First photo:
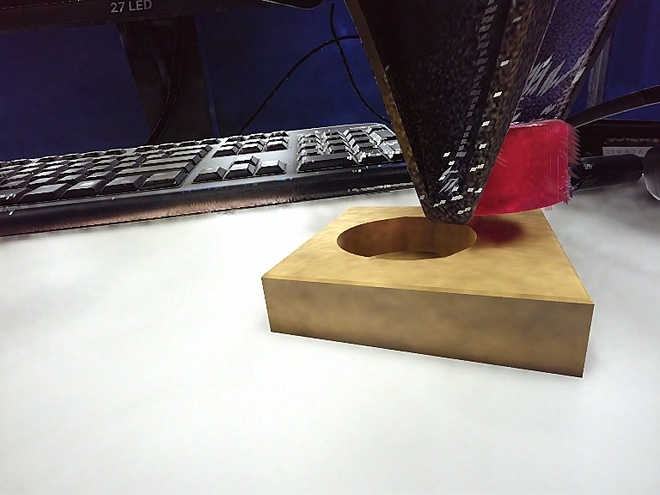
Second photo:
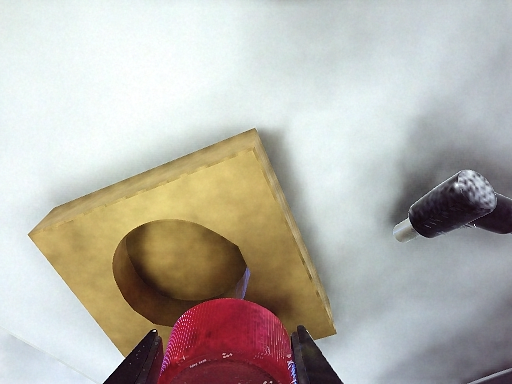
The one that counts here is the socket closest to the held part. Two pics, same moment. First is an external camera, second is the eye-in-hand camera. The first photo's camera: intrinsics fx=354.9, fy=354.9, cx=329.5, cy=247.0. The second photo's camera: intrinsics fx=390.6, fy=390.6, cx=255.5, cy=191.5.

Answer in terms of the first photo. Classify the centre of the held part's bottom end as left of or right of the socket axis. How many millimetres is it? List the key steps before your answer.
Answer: Leading end at (495, 204), socket at (405, 235)
Gap along the axis ≈ 6.6 mm
Pushed straight in, it lands at (494, 229)
Its miss has a component of 89.0 px right
Scale that way ≈ 4.09 px/mm
Offset = 89.0 / 4.09 = 21.8 mm
Final answer: right, 21.8 mm

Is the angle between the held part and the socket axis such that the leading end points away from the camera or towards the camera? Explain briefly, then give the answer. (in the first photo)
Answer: Leading end at (495, 204)
10 mm back along its center line: (494, 163)
If it were straight, that would be at (498, 163)
The difference has a component of 0.4 px away from the camera
At about 0.75 px/mm, that's 0.4 / 0.75 = 0.5 mm
Its rear end leans asin(0.5 / 10) = 3° that way, so its leading end points towards the camera
Final answer: towards

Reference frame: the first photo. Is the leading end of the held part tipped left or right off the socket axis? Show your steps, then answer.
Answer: Leading end at (495, 204)
10 mm back along its center line: (494, 163)
If it were straight, that would be at (498, 163)
The difference has a component of 3.1 px left
At about 4.6 px/mm, that's 3.1 / 4.6 = 0.7 mm
Its rear end leans asin(0.7 / 10) = 4° that way, so its leading end points right
Final answer: right

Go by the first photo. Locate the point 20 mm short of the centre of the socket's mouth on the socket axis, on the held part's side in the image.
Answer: (402, 157)

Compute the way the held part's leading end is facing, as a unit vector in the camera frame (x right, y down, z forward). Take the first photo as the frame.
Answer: [0.15, 0.95, 0.27]

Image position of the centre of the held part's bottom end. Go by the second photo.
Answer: (232, 347)

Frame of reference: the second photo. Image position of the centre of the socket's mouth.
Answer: (180, 278)

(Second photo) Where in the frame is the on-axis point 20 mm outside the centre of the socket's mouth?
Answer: (163, 338)

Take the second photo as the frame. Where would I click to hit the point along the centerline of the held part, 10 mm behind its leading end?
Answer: (230, 378)

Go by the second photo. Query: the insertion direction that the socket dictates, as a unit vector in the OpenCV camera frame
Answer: [0.01, -0.44, 0.90]

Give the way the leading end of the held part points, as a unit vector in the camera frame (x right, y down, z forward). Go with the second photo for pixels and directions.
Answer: [0.00, -0.37, 0.93]

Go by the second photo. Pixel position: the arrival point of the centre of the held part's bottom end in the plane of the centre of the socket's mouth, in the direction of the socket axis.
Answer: (234, 329)

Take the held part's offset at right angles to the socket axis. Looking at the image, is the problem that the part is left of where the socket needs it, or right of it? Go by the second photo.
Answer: It's right of it.

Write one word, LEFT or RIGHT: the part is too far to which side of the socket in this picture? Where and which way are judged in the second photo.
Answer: RIGHT
